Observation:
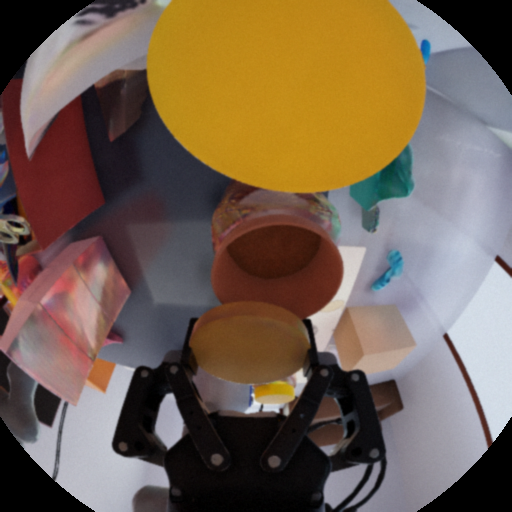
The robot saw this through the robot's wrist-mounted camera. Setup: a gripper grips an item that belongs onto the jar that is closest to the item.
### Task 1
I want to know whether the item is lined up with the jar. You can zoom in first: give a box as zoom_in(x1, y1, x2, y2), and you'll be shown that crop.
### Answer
zoom_in(130, 190, 400, 460)
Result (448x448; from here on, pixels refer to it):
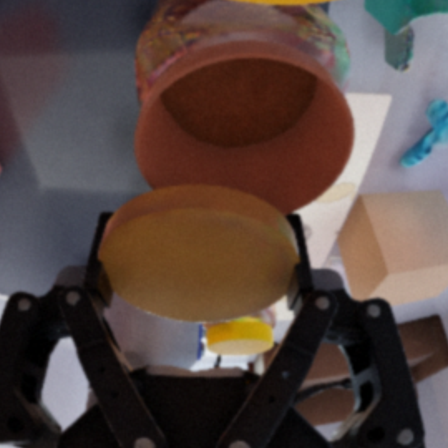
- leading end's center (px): [199, 256]
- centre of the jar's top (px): [246, 155]
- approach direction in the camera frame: [0.01, -0.56, 0.83]
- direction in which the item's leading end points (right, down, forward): [0.01, -0.47, 0.88]
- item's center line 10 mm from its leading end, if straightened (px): [198, 277]
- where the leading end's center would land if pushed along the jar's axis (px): [199, 238]
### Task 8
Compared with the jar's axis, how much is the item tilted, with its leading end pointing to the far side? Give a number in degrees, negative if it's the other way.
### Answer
7
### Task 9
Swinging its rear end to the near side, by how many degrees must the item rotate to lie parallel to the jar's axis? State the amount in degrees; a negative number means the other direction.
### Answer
-7
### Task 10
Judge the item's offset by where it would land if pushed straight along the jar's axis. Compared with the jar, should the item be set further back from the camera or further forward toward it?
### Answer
Further forward
